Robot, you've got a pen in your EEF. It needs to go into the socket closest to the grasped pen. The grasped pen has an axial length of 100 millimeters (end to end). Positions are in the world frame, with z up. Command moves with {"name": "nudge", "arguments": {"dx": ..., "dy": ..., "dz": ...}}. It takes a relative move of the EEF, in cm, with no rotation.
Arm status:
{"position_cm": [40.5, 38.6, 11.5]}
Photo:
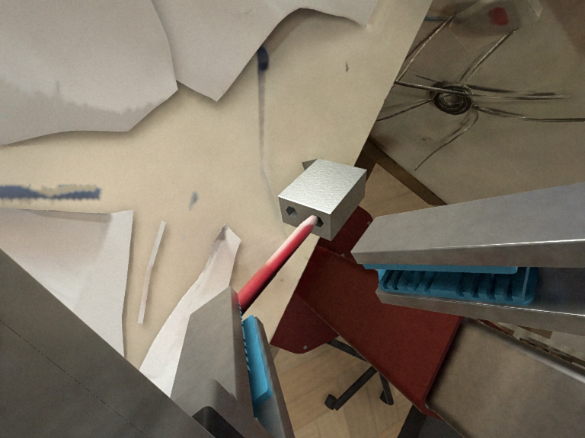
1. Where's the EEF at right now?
[40.5, 38.6, 11.5]

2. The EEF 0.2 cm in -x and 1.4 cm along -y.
{"name": "nudge", "arguments": {"dx": -0.2, "dy": -1.4, "dz": 0.0}}
